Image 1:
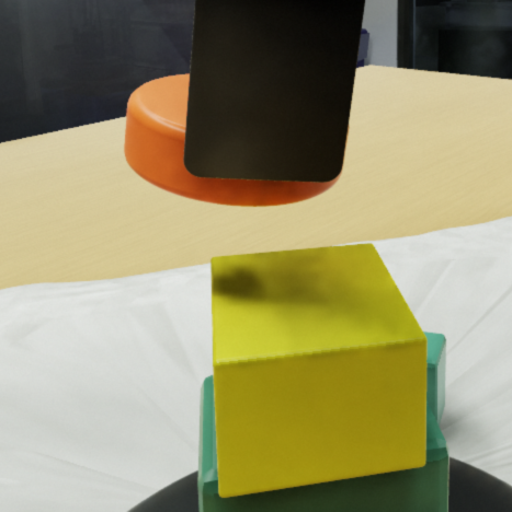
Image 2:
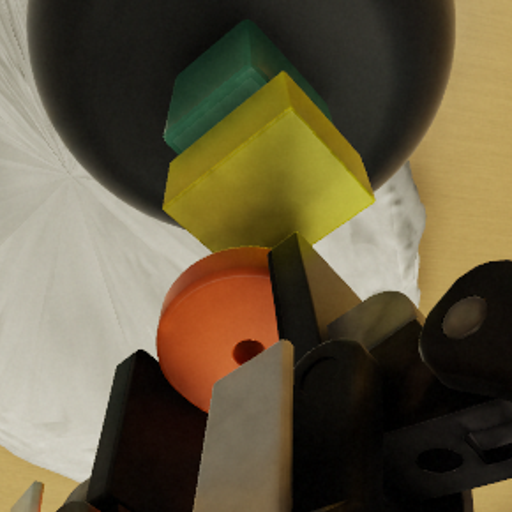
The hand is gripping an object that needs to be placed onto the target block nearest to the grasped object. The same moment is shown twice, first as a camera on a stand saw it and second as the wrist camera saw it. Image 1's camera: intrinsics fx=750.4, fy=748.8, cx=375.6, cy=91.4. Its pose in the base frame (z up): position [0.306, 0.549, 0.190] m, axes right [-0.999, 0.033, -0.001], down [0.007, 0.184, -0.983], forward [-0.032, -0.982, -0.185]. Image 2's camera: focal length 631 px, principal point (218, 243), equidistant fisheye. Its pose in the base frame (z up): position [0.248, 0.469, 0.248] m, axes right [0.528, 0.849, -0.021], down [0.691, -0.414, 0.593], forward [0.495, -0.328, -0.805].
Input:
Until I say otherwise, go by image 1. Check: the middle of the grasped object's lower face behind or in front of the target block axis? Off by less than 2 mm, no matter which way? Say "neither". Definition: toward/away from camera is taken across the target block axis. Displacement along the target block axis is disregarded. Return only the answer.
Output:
behind
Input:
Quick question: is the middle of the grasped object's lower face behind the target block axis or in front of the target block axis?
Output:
behind
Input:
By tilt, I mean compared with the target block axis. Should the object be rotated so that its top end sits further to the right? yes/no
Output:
no
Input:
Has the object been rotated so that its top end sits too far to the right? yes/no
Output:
yes
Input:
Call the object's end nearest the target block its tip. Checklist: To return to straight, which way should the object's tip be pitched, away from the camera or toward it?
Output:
The tip should be pitched 6° toward the camera.
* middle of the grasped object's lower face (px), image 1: (235, 163)
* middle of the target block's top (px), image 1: (306, 291)
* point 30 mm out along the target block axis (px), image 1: (302, 104)
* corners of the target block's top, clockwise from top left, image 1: (209, 255), (373, 241), (429, 337), (211, 362)
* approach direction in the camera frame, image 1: [0.00, 0.98, 0.18]
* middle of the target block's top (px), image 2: (269, 205)
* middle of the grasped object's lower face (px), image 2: (248, 322)
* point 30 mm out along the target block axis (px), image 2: (277, 300)
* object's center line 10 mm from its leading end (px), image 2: (249, 350)
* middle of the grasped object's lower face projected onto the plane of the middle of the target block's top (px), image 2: (247, 269)
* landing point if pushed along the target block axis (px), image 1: (239, 259)
